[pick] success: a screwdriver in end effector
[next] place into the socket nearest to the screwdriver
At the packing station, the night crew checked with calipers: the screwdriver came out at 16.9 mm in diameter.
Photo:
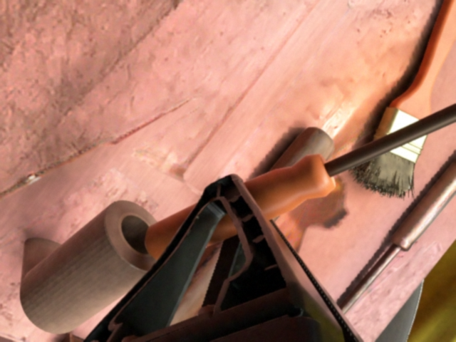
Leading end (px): (152, 246)

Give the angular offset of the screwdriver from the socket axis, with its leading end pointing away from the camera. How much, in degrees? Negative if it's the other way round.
4

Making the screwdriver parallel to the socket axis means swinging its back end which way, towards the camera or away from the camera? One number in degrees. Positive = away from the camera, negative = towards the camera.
4
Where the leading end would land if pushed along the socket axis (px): (148, 249)
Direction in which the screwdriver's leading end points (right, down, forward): [-0.82, 0.40, 0.40]
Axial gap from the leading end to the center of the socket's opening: 2.5 mm

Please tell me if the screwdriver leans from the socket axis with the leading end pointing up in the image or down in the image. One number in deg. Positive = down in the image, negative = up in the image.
-10

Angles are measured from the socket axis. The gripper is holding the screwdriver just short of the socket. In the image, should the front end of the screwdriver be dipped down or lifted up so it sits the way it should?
down
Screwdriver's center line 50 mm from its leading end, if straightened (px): (247, 177)

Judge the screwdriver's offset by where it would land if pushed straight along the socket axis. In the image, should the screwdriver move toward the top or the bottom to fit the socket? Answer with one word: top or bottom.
top

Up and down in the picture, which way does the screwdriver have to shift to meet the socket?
Up
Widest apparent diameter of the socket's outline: 44 px
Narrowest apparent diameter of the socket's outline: 27 px
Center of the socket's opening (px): (138, 234)
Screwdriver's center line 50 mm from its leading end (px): (257, 200)
